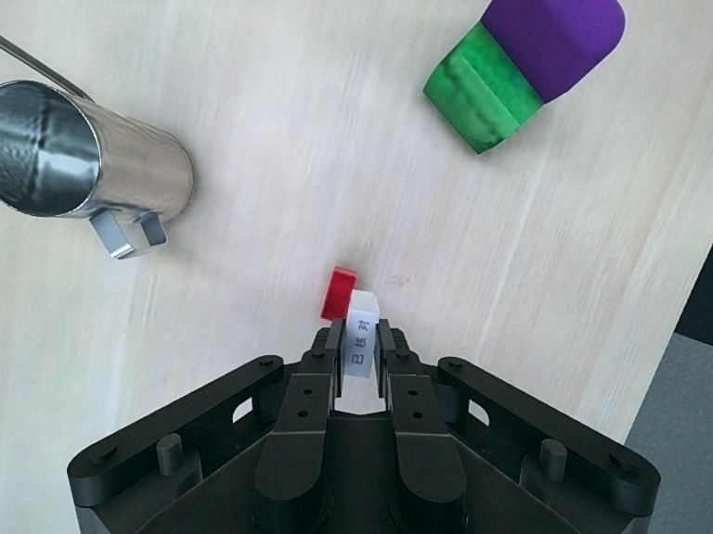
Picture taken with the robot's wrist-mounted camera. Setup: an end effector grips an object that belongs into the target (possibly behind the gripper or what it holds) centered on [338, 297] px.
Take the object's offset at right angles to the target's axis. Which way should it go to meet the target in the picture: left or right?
Left
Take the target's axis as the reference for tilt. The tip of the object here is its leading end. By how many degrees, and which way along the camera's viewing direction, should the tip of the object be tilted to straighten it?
5° toward the camera
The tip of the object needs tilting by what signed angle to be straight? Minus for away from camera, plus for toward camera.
+5°
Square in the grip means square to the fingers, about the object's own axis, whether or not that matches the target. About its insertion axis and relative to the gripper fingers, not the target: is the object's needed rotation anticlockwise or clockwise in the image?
anticlockwise
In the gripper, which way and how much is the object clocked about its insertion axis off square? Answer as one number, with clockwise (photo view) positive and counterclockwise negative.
9°
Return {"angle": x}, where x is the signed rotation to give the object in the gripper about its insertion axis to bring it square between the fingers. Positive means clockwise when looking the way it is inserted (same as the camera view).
{"angle": -9}
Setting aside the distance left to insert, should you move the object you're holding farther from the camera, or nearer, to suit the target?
Nearer
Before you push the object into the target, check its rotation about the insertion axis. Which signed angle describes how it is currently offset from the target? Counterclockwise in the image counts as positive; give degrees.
+7°
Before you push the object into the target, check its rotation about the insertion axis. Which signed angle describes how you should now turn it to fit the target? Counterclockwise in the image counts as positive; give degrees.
-7°
